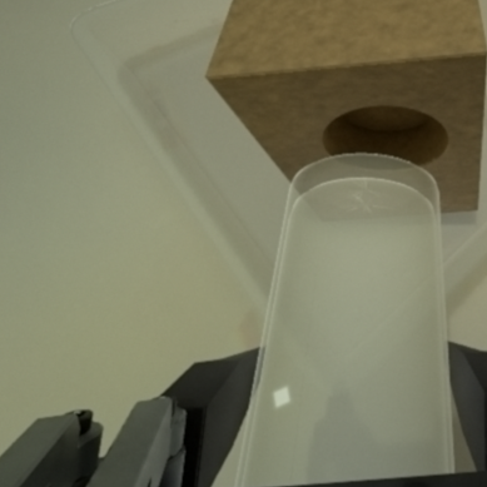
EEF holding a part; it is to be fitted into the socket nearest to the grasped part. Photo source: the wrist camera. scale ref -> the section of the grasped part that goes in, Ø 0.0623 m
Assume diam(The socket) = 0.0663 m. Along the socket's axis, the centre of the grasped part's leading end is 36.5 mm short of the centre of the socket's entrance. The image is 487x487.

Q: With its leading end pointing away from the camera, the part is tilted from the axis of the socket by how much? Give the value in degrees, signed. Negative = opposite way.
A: 1
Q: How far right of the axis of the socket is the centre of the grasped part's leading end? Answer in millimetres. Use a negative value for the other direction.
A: -9
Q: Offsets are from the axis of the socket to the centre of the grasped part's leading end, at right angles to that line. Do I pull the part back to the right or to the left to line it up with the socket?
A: right
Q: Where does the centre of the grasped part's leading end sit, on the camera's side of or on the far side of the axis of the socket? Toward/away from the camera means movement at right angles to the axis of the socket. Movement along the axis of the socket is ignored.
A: camera's side
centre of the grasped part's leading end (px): (366, 187)
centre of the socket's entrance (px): (386, 143)
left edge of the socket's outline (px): (322, 142)
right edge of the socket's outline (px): (447, 144)
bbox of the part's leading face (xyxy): [295, 151, 435, 214]
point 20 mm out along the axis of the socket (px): (385, 177)
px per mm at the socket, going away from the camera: 1.0
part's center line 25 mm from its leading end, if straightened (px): (363, 244)
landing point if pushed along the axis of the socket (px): (369, 118)
